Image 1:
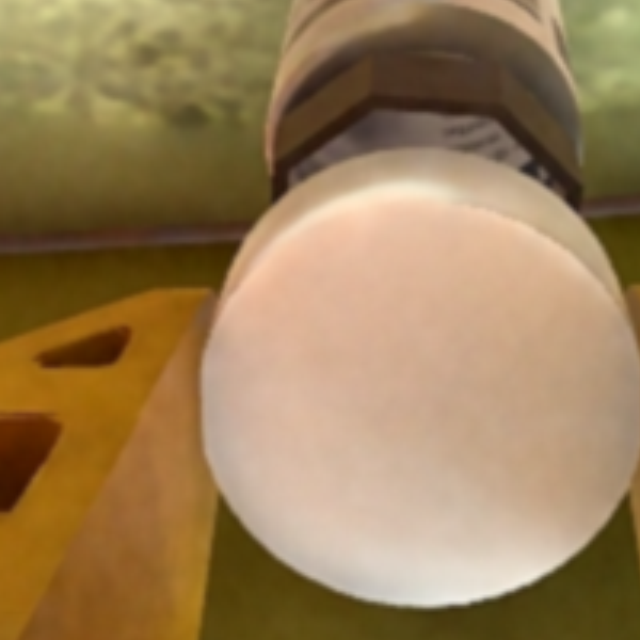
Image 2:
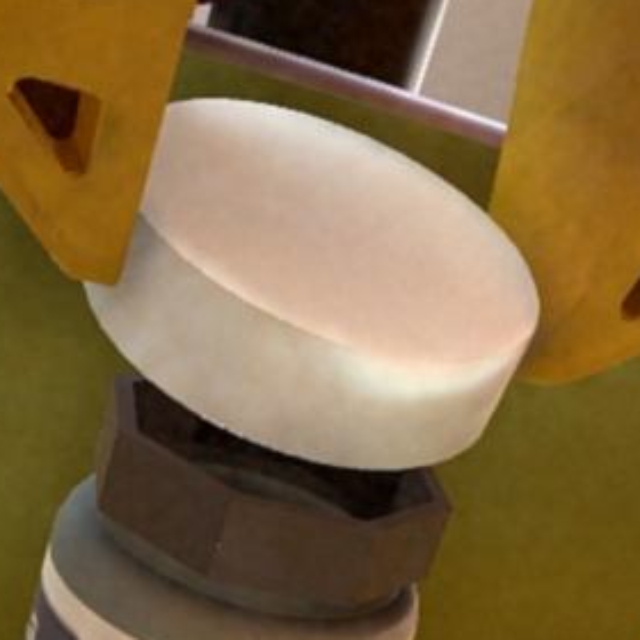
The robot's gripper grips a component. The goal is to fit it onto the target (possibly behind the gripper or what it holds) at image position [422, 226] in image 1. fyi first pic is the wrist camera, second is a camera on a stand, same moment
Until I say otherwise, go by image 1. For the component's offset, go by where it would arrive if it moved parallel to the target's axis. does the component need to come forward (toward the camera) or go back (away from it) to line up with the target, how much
forward, 5.7 mm
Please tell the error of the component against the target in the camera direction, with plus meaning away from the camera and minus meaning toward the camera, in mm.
+5.7 mm
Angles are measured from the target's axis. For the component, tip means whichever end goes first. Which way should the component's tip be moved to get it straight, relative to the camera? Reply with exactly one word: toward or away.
toward
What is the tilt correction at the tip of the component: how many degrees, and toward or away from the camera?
14° toward the camera
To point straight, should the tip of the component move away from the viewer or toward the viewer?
toward
